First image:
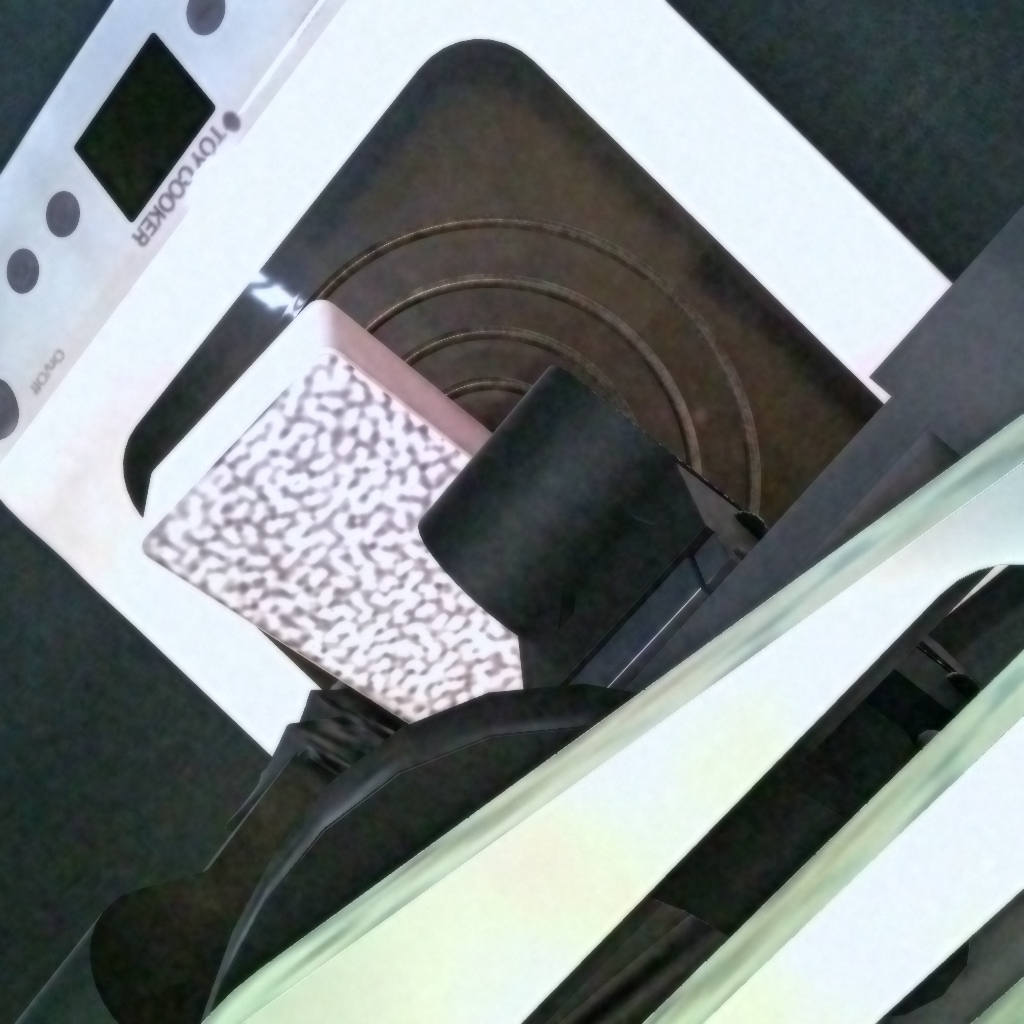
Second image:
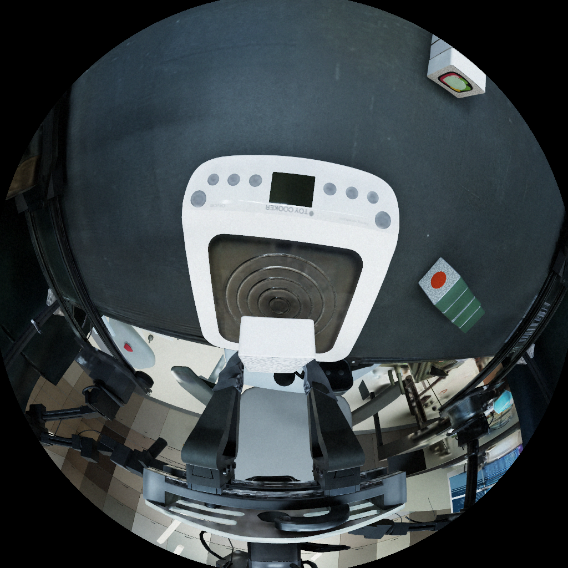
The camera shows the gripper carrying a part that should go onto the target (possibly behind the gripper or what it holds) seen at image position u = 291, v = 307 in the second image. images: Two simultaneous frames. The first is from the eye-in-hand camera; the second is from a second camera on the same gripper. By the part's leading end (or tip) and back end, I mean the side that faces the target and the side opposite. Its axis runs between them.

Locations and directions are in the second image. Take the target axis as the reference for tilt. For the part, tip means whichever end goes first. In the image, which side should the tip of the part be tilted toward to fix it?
Right

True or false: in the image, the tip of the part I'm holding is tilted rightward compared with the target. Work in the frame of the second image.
False

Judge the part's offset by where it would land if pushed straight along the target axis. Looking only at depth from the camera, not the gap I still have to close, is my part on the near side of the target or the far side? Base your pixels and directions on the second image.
It's on the near side.

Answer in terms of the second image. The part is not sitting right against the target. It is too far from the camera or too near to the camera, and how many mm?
Too near to the camera, by 3 mm.

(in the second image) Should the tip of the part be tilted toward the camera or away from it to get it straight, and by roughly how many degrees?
Away from the camera, 25.2°

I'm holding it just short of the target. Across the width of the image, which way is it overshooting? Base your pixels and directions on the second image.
To the left.

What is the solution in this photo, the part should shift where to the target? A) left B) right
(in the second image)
B
